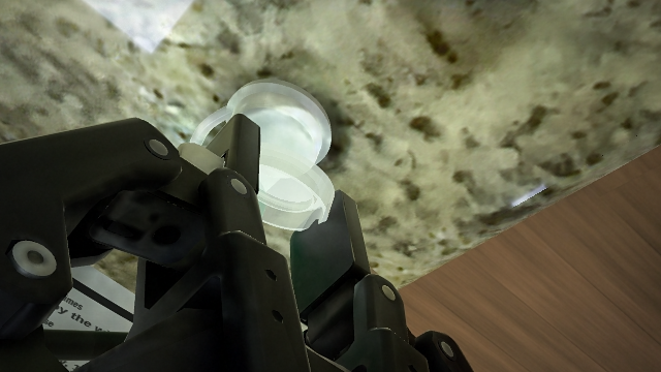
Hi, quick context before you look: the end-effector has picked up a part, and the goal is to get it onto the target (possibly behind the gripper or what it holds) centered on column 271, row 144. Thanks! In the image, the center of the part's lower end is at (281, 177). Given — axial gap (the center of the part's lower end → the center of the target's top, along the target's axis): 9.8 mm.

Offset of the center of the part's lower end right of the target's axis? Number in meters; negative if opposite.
0.0059
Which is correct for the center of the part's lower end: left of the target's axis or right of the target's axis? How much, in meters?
0.0059 m right
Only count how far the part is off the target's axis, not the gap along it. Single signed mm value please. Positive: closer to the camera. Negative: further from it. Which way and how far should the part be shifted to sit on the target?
1.4
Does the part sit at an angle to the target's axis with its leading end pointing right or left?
right
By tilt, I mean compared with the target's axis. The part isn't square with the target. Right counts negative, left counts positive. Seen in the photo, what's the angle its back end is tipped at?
3.6°
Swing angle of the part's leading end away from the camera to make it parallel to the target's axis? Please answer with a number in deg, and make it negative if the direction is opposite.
18.5
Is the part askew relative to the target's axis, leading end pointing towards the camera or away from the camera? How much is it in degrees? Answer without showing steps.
18.5° towards
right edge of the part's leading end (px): (333, 201)
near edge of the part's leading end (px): (291, 149)
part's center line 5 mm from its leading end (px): (274, 192)
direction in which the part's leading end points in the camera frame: [0.33, -0.80, 0.49]
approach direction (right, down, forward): [0.18, -0.65, 0.74]
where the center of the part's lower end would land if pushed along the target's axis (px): (289, 155)
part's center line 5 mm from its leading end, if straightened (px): (276, 189)
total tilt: 18.8°
